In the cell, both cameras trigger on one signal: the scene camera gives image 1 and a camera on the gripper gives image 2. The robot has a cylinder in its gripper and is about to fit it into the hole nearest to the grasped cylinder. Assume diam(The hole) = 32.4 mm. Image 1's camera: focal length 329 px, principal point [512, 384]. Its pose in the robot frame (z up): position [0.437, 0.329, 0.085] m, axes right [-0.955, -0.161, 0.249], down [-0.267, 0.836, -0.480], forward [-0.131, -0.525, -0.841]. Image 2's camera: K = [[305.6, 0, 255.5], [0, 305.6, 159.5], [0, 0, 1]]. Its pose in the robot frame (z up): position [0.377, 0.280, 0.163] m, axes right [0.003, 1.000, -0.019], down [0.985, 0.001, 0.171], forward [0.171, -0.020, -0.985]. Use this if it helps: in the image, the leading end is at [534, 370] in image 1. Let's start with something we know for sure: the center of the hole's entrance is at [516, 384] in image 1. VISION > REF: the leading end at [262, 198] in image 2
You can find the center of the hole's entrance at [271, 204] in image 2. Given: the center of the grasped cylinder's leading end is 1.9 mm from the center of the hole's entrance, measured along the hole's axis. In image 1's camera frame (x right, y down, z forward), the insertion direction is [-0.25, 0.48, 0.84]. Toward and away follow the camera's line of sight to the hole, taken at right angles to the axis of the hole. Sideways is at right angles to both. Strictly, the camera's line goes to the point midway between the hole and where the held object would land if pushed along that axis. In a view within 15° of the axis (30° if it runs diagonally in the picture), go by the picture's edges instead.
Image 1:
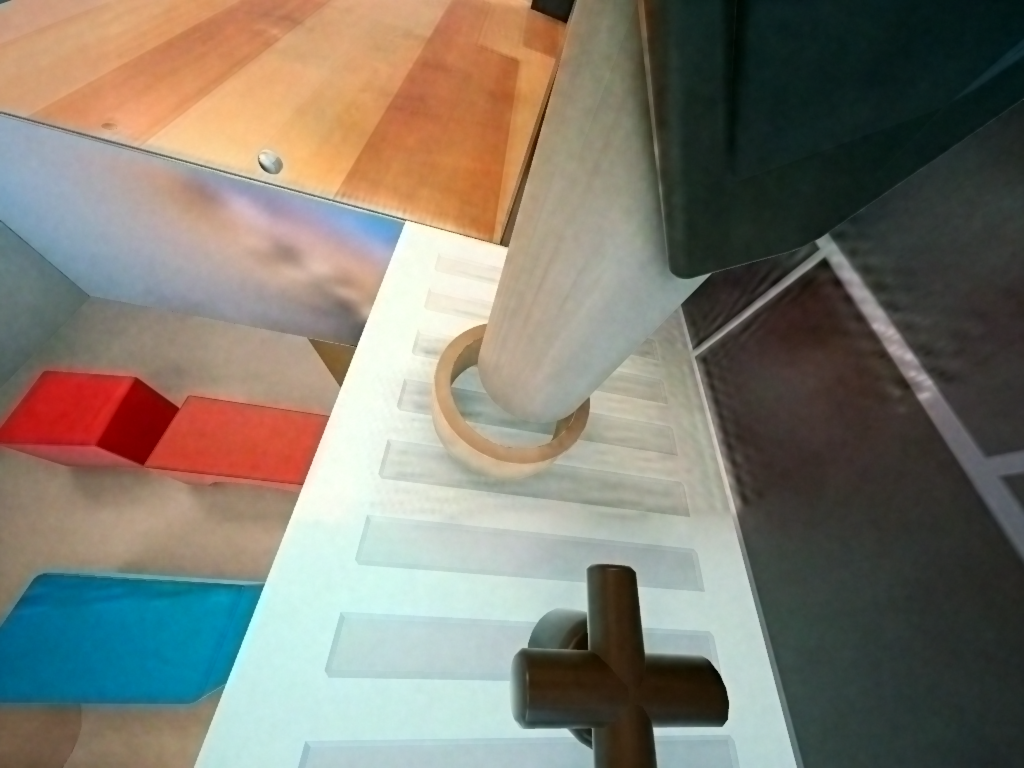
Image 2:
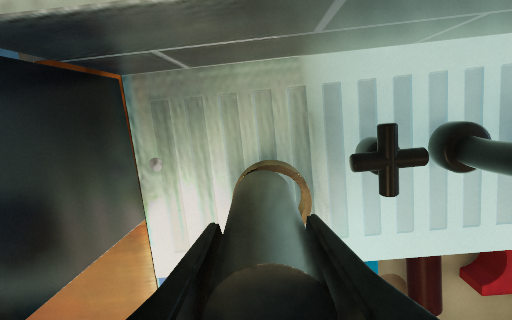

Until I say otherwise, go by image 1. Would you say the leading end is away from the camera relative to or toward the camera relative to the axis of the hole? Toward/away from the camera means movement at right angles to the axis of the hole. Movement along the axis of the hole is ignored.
away

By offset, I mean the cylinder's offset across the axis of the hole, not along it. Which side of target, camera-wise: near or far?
Far.

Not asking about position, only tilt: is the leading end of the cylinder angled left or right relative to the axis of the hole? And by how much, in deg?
0 degrees

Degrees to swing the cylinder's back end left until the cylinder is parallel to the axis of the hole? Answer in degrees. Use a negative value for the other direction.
0

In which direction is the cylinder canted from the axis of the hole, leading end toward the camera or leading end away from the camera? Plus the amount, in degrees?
1 degree away

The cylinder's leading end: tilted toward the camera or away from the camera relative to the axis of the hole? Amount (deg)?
1 degree away

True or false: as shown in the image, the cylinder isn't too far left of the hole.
True

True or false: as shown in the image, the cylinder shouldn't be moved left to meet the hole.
False
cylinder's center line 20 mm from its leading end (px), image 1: [562, 320]
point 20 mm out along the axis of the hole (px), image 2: [273, 218]
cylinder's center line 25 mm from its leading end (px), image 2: [263, 216]
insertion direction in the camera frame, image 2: [0.02, -0.17, 0.99]
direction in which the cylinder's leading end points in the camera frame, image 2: [0.01, -0.18, 0.98]
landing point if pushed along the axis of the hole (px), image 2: [262, 197]
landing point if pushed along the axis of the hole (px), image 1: [531, 373]
